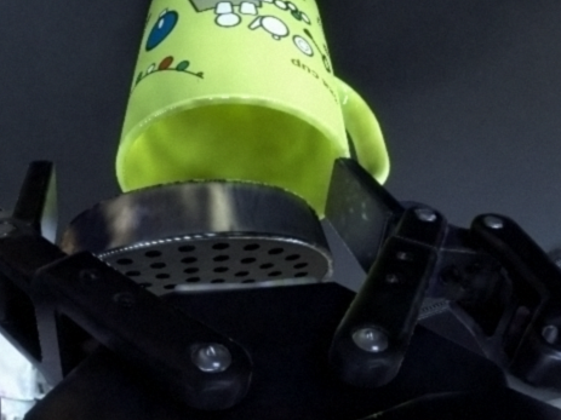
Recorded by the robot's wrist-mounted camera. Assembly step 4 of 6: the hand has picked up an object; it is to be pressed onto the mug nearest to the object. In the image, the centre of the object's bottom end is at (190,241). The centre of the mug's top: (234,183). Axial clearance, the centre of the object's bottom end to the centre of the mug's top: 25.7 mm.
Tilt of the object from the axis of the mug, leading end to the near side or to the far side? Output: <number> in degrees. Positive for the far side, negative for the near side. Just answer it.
-8
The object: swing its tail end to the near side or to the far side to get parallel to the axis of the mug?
Near side
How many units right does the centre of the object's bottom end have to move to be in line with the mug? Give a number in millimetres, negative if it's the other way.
14.2
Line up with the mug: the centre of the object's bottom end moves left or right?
Right
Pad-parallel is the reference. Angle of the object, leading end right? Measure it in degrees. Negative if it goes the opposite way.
0
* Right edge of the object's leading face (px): (316,227)
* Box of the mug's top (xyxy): [115, 96, 352, 244]
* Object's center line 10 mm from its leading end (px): (193,269)
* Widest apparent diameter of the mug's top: 236 px
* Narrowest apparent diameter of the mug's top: 148 px
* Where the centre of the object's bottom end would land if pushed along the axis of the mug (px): (194,180)
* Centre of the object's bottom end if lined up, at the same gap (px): (233,244)
